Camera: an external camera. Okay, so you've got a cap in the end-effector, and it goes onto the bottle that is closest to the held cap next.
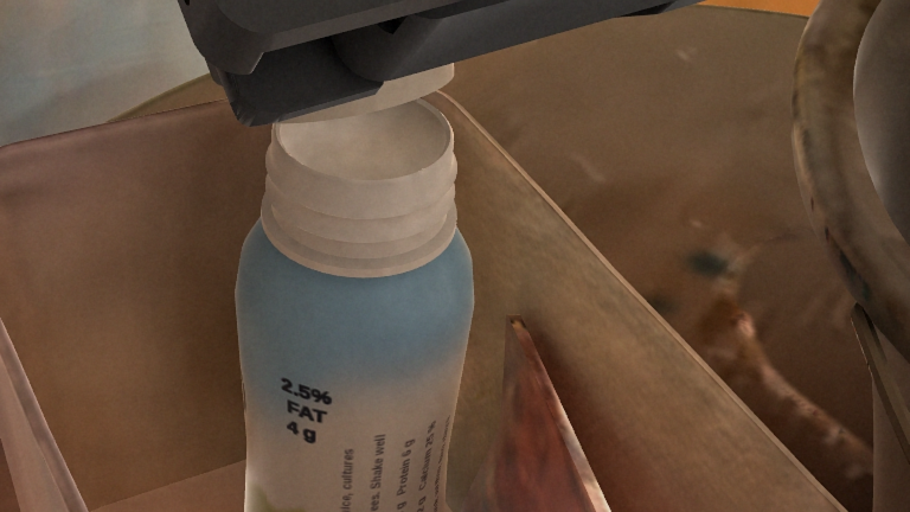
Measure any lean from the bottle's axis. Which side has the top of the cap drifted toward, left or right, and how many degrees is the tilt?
Left, 12.9°
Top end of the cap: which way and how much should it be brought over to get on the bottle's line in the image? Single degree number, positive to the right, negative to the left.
12.9°
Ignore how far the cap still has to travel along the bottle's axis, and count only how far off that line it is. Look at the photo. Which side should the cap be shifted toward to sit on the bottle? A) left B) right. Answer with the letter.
B
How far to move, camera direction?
0.8 mm away from the camera.
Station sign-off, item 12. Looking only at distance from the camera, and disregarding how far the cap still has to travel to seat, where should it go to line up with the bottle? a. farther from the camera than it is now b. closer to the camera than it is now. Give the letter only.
a
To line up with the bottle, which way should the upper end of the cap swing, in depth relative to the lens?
Toward the lens
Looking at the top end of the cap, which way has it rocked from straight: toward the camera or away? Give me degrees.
Away from the camera, 18.3°
